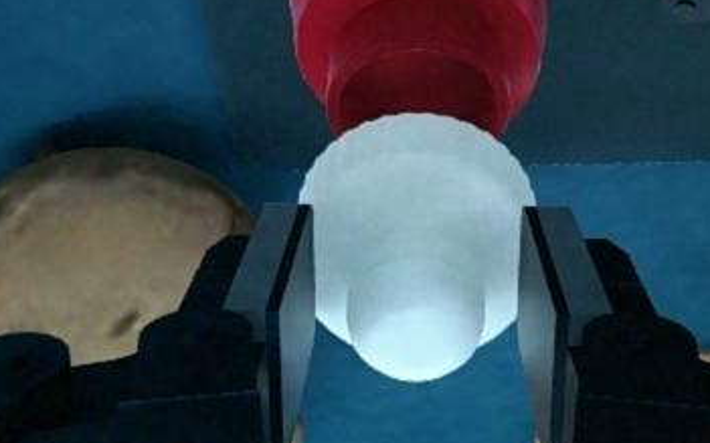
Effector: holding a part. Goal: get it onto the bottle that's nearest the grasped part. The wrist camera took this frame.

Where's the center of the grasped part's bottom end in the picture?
x=416, y=218
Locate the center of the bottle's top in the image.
x=418, y=111
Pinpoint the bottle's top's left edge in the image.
x=324, y=111
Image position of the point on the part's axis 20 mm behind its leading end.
x=415, y=291
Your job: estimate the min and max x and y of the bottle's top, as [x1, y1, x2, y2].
[326, 41, 510, 174]
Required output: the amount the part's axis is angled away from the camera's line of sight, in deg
32
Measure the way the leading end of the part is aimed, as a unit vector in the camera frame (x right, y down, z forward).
[0.01, -0.44, 0.90]
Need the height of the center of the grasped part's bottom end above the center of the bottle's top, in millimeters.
12.2
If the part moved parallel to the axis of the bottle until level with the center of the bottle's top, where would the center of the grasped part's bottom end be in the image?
x=417, y=164
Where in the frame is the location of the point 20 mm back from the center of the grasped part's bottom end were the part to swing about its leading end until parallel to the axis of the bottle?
x=415, y=321
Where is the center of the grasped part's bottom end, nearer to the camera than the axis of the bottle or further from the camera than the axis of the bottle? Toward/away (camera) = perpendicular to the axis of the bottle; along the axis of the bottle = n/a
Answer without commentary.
Further
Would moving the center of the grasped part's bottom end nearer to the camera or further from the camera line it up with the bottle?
Nearer
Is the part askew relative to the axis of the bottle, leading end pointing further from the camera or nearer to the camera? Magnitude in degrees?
18° further
